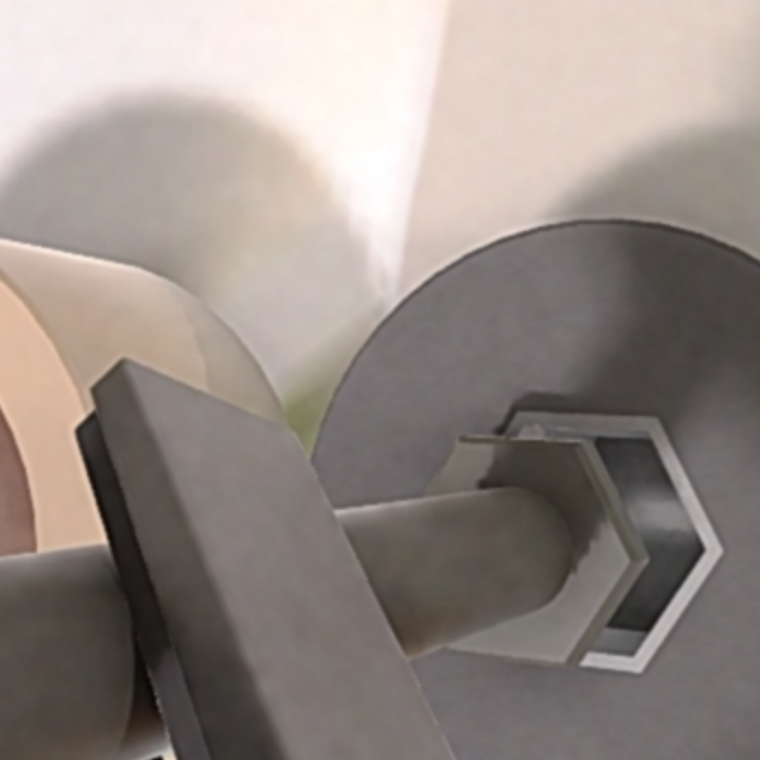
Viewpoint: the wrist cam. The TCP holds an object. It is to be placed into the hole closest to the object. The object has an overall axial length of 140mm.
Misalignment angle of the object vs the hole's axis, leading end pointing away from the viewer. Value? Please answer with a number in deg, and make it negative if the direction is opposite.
1
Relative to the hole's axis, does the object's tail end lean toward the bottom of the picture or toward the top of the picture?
Down
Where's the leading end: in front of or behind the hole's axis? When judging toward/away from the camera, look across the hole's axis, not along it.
Behind
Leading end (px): x=528, y=547
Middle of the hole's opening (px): x=578, y=539
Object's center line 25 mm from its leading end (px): x=459, y=563
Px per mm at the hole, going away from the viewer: 6.9
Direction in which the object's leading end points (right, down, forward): [0.43, -0.05, 0.90]
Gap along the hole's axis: 6.6 mm
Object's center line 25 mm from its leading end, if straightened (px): x=454, y=552
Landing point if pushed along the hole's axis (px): x=545, y=546
